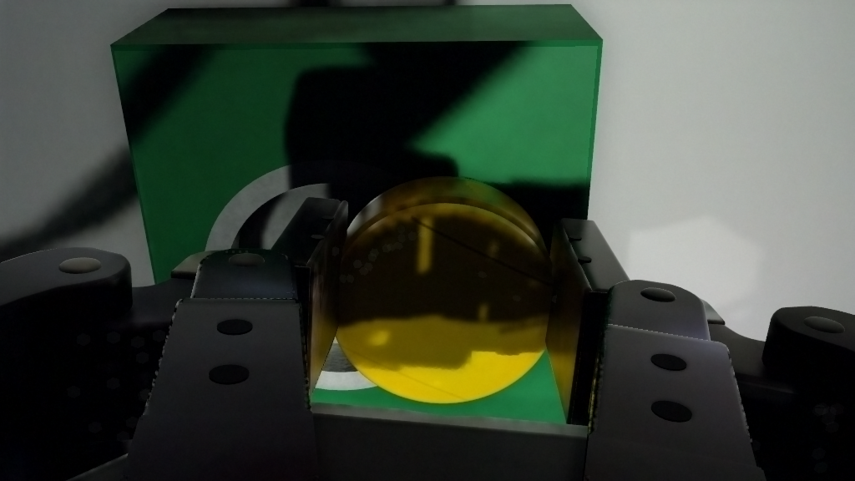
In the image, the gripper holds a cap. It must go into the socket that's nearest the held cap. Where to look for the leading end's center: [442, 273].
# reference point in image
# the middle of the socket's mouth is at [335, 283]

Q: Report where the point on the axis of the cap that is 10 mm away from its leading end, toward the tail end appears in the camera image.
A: [443, 301]
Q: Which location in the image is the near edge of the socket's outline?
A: [341, 183]
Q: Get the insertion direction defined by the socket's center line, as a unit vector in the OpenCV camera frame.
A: [0.00, -0.45, 0.90]
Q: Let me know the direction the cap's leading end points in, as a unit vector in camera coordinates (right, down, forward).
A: [0.01, -0.46, 0.89]
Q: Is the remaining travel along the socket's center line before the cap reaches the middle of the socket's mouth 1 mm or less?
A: Yes
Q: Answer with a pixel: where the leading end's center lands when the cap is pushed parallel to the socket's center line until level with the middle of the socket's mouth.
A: [442, 271]
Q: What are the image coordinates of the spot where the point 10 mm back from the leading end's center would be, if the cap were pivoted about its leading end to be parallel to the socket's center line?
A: [443, 300]
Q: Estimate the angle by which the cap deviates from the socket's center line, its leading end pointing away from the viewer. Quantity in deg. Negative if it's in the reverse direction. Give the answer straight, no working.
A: -1.0
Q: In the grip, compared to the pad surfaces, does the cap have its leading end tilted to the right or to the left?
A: Left
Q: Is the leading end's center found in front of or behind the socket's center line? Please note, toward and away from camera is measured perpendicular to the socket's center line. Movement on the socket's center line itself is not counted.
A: In front
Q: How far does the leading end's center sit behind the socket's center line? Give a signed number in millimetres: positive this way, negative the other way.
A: -4.6
